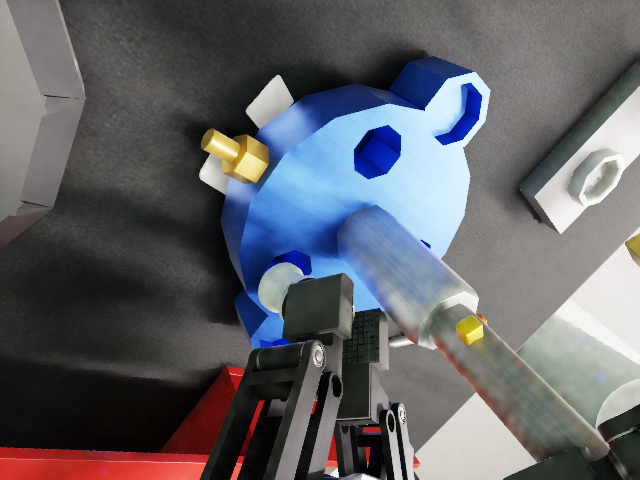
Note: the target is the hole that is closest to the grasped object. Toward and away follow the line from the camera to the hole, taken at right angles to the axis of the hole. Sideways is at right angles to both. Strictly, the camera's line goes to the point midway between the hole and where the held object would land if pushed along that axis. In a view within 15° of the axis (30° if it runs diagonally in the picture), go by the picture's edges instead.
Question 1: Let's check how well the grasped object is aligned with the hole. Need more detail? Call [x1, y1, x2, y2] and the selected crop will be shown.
[190, 200, 350, 360]
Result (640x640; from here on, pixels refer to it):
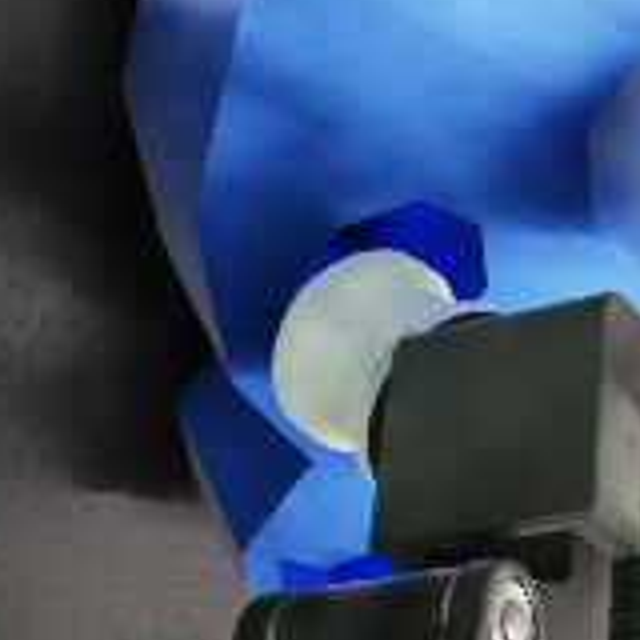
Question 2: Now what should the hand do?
Tilt the grasped object's tail end 17 degrees to the left and 4 degrees further from the camera, pivoting on its leading end. Move the grasped object 5.6 mm to the right and 2.5 mm further from the camera. Then slide it straight in.
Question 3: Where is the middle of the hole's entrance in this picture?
[393, 289]
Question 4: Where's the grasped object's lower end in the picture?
[350, 337]
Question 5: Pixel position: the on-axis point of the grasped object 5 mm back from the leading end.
[382, 359]
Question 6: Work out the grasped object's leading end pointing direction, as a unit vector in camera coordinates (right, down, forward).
[-0.63, -0.32, 0.70]
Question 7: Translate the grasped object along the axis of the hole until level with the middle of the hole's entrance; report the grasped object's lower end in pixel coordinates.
[331, 305]
